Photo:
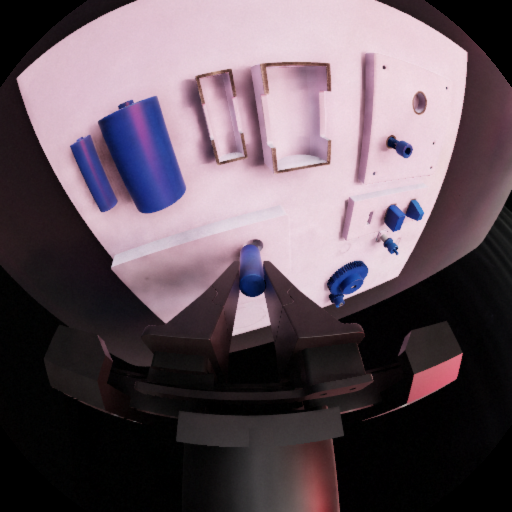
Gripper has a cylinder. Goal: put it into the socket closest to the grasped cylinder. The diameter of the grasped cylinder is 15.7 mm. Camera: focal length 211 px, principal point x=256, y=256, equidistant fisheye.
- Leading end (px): x=249, y=253
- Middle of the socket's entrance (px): x=253, y=247
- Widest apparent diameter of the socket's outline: 21 px
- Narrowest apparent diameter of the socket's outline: 15 px
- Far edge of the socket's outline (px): x=255, y=254
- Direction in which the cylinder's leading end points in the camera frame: [-0.06, -0.39, 0.92]
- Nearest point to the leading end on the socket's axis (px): x=255, y=252
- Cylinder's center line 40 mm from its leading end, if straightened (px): x=263, y=295
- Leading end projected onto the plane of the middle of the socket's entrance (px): x=248, y=248
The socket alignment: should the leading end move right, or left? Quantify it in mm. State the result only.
Right, 4.1 mm
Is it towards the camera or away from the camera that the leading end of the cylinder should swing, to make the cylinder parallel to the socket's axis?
Towards
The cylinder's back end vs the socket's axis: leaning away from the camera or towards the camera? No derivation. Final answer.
Towards
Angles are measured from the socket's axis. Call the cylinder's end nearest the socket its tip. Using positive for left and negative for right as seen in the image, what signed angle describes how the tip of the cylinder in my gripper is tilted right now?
-5°
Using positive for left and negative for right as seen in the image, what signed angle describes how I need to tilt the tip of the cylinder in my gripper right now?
5°
